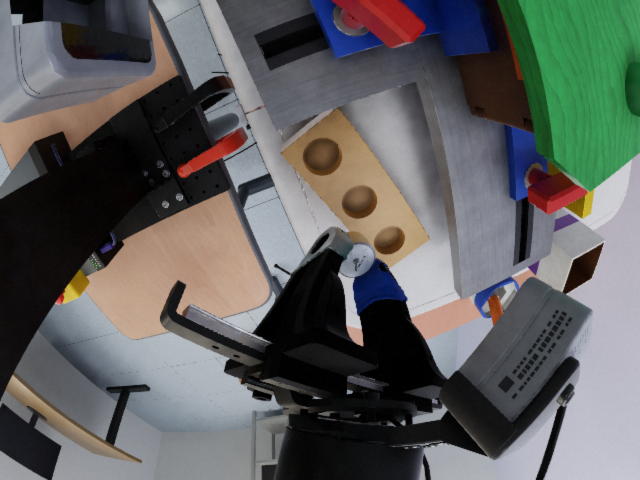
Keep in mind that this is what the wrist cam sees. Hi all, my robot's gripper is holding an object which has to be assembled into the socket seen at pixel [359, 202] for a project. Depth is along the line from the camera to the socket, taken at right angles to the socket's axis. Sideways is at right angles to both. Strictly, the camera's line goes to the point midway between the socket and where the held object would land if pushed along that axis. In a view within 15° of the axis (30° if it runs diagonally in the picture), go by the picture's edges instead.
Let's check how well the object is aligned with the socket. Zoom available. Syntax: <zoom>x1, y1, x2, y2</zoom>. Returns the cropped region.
<zoom>290, 160, 430, 300</zoom>
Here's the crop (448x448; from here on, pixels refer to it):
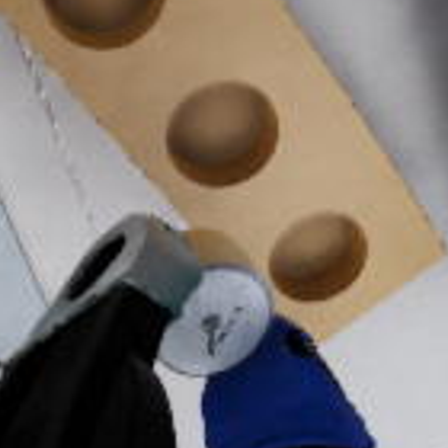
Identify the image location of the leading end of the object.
(190, 283)
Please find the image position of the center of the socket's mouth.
(223, 135)
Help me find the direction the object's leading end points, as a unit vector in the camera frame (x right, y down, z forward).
[-0.19, -0.46, 0.87]
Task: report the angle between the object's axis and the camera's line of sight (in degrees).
34°
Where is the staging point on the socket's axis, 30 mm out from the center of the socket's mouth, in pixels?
(258, 196)
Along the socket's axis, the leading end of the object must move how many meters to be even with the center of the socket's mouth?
0.033 m
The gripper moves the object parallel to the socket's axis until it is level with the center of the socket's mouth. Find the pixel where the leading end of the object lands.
(162, 205)
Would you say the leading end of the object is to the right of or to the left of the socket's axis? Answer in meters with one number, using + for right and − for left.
-0.019
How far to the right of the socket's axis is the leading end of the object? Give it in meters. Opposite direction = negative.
-0.019
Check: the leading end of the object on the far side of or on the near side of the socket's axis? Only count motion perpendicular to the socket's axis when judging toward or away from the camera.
far side
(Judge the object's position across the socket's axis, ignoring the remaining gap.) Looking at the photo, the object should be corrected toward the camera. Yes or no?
Yes
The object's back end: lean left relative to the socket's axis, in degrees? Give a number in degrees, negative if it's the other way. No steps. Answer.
-6
